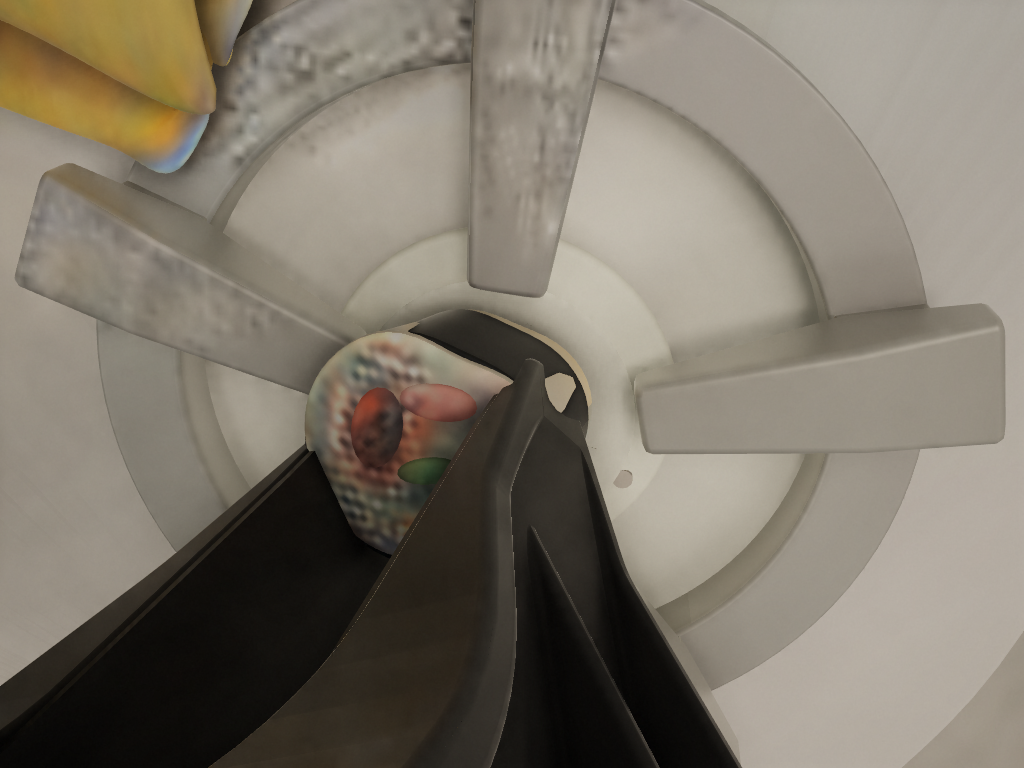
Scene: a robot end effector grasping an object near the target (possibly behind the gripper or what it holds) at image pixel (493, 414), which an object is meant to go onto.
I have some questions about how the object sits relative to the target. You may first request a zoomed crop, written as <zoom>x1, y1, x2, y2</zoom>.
<zoom>150, 100, 740, 690</zoom>
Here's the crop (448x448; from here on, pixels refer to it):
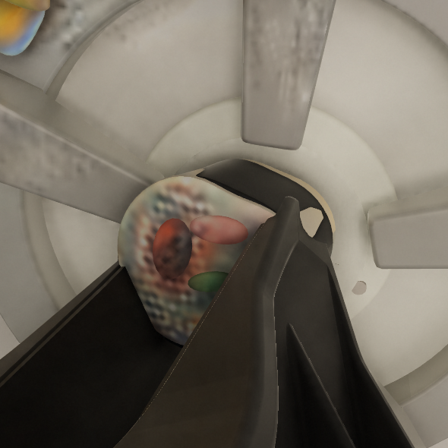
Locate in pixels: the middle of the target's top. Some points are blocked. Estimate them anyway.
(260, 238)
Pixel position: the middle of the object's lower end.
(258, 238)
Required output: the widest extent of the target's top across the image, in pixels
213
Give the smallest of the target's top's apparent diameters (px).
191
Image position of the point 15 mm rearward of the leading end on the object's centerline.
(234, 268)
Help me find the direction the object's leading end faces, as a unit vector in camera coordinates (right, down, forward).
[0.27, -0.34, 0.90]
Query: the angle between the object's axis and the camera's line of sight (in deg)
27.7
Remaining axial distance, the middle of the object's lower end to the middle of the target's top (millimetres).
4 mm
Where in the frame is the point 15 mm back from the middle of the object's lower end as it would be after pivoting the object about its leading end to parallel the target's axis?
(247, 274)
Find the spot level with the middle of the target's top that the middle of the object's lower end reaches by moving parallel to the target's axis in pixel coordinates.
(261, 229)
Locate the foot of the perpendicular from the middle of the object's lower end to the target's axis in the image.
(258, 247)
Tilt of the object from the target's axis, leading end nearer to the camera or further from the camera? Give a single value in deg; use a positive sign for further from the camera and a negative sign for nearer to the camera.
0.7
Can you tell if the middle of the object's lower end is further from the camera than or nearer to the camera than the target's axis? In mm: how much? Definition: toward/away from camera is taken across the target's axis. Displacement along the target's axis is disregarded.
2 mm nearer
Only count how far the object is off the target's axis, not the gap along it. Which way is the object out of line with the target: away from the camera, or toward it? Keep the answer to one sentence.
It is out of line toward the camera.
